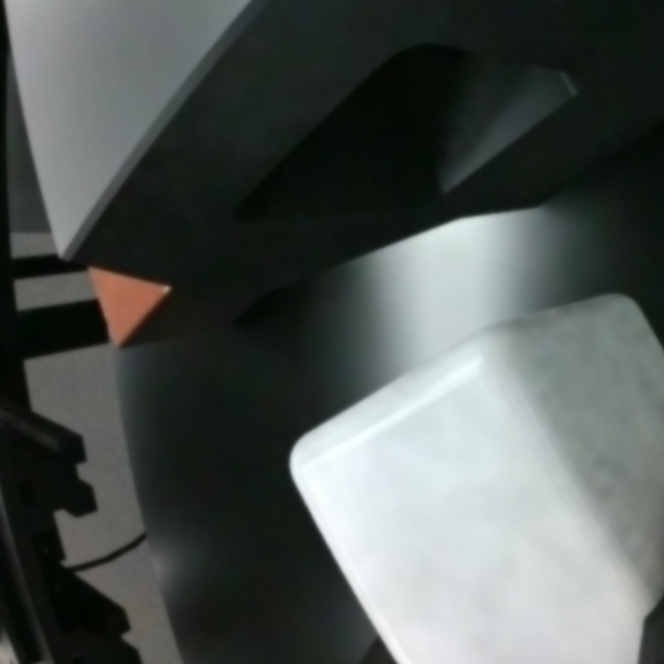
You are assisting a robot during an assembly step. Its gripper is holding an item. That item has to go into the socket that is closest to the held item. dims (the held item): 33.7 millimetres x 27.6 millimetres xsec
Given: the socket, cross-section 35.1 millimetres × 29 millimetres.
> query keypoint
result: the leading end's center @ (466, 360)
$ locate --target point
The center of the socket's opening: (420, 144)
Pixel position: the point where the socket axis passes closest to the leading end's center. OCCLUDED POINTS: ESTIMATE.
(519, 332)
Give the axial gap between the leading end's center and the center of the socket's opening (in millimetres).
22 mm
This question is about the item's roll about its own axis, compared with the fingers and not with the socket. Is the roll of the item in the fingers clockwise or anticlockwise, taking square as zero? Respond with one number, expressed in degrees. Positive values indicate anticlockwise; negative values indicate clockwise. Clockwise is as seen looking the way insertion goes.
-7
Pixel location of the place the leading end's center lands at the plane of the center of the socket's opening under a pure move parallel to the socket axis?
(369, 169)
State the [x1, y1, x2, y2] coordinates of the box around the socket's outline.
[218, 38, 595, 225]
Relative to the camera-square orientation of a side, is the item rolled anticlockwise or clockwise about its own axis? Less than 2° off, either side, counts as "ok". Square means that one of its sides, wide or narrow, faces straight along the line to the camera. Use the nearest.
Anticlockwise
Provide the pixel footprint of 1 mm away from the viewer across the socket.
3.3
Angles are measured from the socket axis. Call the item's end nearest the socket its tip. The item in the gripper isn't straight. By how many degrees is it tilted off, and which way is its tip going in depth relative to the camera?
2°, tip away from the camera
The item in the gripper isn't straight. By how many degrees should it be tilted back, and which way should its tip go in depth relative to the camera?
2°, tip toward the camera
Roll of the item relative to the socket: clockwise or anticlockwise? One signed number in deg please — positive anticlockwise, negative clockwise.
-6
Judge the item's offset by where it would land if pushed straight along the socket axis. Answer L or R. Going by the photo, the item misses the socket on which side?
L
